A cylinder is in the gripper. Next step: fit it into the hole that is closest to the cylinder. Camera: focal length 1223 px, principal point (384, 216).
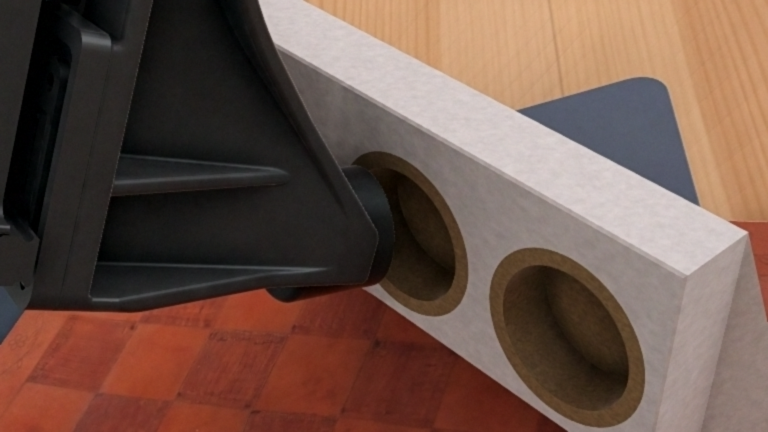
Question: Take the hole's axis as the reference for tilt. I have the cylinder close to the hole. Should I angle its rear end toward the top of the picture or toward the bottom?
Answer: Bottom

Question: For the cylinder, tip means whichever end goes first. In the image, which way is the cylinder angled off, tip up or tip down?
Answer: Tip down

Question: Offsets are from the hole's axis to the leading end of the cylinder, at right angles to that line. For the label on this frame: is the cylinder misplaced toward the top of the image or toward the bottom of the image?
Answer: Top

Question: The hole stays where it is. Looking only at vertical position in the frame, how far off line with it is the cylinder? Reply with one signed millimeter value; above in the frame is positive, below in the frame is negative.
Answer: +7 mm

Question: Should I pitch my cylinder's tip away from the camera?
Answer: Yes.

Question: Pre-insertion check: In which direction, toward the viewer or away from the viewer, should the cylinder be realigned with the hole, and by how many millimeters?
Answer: Toward the viewer, 4 mm
